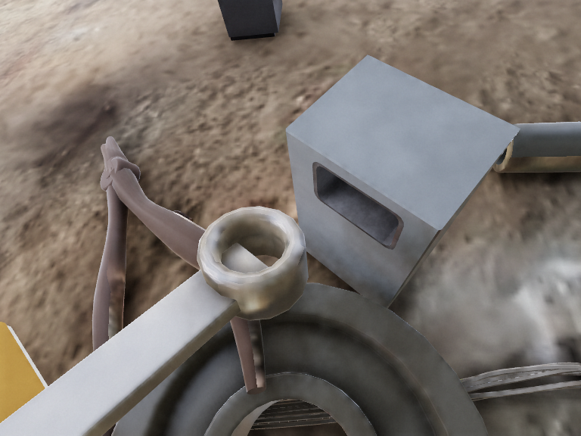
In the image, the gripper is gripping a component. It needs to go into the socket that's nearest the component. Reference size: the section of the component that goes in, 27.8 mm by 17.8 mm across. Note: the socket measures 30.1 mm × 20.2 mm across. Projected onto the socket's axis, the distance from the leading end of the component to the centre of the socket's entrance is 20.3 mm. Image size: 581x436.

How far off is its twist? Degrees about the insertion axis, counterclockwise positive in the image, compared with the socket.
+9
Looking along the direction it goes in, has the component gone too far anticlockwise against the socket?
Yes
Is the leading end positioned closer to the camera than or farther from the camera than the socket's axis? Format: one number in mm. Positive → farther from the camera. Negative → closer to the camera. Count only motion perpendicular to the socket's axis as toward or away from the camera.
-2
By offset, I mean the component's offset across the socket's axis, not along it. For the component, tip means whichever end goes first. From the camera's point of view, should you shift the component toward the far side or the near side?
The far side
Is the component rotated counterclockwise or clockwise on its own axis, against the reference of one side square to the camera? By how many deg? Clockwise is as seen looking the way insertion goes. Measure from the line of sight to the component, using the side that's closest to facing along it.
counterclockwise, 32°
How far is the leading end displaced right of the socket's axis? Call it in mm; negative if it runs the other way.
-9
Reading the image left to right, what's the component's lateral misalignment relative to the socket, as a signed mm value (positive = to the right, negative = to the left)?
-9 mm
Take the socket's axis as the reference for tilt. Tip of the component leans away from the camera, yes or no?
Yes
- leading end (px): (290, 231)
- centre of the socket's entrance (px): (353, 206)
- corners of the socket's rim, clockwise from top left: (316, 162), (401, 219), (389, 248), (317, 197)
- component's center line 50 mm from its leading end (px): (137, 362)
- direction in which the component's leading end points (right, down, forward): [0.67, -0.56, 0.49]
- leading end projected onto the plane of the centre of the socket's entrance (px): (335, 185)
